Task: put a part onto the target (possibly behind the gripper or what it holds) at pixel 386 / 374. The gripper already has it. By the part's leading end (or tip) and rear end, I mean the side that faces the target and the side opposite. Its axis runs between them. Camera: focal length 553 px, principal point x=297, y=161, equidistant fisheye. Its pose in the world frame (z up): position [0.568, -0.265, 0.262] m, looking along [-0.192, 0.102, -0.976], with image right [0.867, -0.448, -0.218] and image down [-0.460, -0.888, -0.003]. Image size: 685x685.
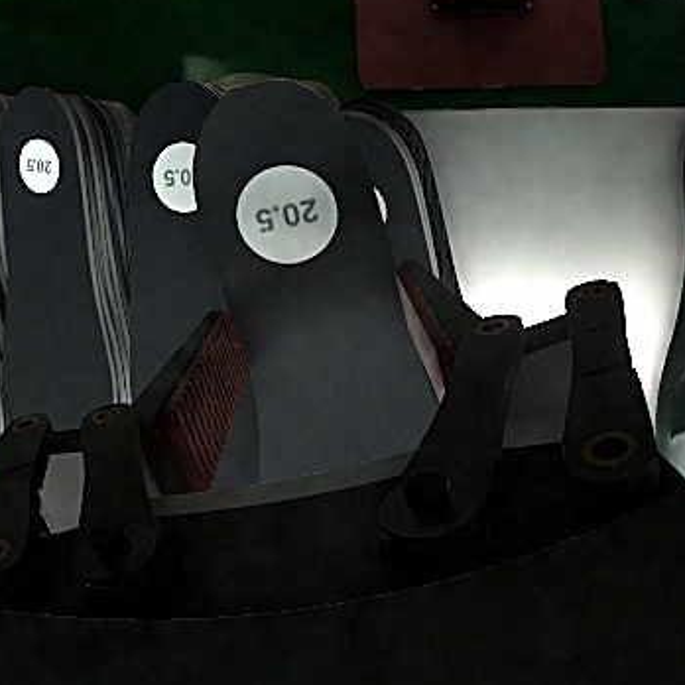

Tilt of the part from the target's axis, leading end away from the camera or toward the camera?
Toward
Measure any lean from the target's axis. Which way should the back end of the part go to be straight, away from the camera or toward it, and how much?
Toward the camera, 9 degrees.
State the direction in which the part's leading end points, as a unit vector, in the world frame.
[-0.10, 0.26, -0.96]
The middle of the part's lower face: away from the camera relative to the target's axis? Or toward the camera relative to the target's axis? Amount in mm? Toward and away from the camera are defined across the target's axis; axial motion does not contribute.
Toward, 5 mm
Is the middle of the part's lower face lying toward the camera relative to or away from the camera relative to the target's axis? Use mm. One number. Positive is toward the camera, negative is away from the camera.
5
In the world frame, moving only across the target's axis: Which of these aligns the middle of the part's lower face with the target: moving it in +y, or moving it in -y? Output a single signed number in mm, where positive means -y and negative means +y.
11
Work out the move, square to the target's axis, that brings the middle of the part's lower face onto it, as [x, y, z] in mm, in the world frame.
[6.6, -11.4, 0.0]
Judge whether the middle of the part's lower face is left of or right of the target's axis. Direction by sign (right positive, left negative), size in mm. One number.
-12
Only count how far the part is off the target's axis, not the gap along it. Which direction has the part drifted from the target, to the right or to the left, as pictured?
It has drifted to the left.
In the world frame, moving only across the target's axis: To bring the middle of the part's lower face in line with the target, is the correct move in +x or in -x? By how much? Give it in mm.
+x, 7 mm
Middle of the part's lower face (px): x=346, y=404
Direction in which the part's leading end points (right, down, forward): [0.01, -0.18, 0.98]
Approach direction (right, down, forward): [0.22, 0.00, 0.98]
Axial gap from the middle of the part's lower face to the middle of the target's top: 49 mm
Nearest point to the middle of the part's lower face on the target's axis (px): x=377, y=424
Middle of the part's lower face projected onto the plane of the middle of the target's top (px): x=361, y=358
